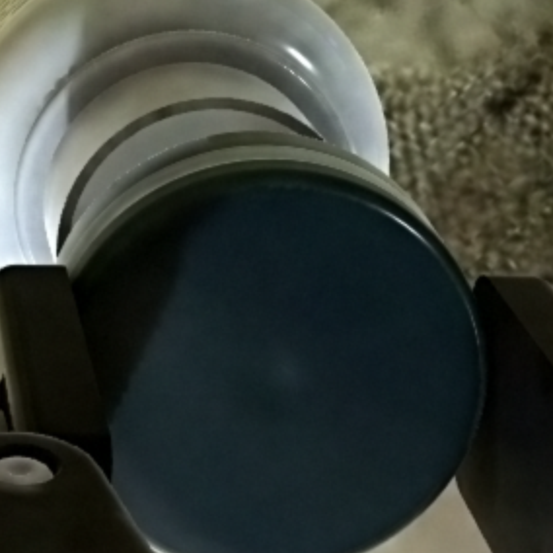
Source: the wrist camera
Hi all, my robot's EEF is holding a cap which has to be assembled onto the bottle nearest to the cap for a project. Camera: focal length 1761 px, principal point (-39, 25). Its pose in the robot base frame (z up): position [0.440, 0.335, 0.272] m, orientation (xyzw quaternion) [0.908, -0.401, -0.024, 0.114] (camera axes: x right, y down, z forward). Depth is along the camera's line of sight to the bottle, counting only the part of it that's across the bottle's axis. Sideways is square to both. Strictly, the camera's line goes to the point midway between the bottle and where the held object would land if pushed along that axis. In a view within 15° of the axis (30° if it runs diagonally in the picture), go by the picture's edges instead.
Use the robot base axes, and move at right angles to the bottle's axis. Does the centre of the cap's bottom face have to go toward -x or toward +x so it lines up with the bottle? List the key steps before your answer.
Move to the right ≈ 0.4 mm, along [0.94, -0.33, 0.00]
Move further from the camera ≈ -5.4 mm, along [-0.33, -0.94, 0.00]
x: 0.4 × 0.94 + -5.4 × -0.33 = 2.2 mm
Answer: +x
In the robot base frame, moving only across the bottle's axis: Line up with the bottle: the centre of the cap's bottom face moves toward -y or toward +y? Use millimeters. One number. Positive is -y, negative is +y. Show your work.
Move to the right ≈ 0.4 mm, along [0.94, -0.33, 0.00]
Move further from the camera ≈ -5.4 mm, along [-0.33, -0.94, 0.00]
y: 0.4 × -0.33 + -5.4 × -0.94 = 4.9 mm
Answer: -4.9
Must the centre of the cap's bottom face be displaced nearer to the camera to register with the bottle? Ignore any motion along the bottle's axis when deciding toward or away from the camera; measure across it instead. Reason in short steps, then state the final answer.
Leading end at (248, 326), bottle at (210, 246)
Gap along the axis ≈ 8.9 mm
Pushed straight on, it lands at (230, 292)
Its miss has a component of 49.0 px further from the camera
Scale that way ≈ 9.12 px/mm
Offset = 49.0 / 9.12 = 5.4 mm
Answer: Yes
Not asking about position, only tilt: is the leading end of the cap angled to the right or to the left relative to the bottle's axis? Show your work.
Leading end at (248, 326)
10 mm back along its center line: (264, 369)
If it were straight, that would be at (270, 368)
The difference has a component of 5.8 px to the left
At about 10.87 px/mm, that's 5.8 / 10.87 = 0.5 mm
Its tail end leans asin(0.5 / 10) = 3° that way, so its leading end points to the right
Answer: Right
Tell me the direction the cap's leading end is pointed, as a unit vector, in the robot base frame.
[0.04, -0.04, -1.00]
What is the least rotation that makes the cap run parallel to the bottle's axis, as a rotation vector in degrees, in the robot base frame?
[2, 2, 0]
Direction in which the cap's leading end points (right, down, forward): [0.01, -0.23, 0.97]
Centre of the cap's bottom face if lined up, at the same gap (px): (227, 279)
